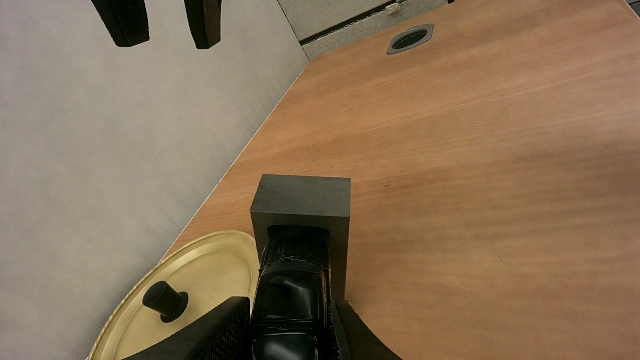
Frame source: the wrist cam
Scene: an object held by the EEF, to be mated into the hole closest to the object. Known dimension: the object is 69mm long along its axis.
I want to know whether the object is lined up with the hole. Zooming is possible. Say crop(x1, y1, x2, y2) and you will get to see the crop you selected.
crop(200, 170, 390, 360)
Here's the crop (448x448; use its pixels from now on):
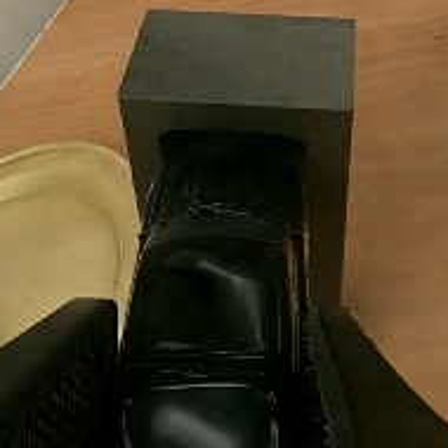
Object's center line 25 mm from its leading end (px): [222, 271]
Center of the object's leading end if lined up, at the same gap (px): [230, 165]
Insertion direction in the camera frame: [0.08, -0.62, 0.78]
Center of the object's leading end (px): [230, 164]
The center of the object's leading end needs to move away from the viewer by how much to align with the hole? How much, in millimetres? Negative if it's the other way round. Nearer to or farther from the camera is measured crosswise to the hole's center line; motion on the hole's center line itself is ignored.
0.4
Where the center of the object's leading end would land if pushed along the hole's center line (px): [232, 153]
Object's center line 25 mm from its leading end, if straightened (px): [209, 277]
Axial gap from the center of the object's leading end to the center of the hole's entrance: 2.8 mm
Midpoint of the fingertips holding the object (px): [216, 362]
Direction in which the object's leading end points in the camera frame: [0.00, -0.56, 0.83]
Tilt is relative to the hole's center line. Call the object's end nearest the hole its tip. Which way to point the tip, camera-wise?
Toward the camera.
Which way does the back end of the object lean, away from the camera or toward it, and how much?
Toward the camera, 5.2 degrees.
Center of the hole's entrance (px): [232, 155]
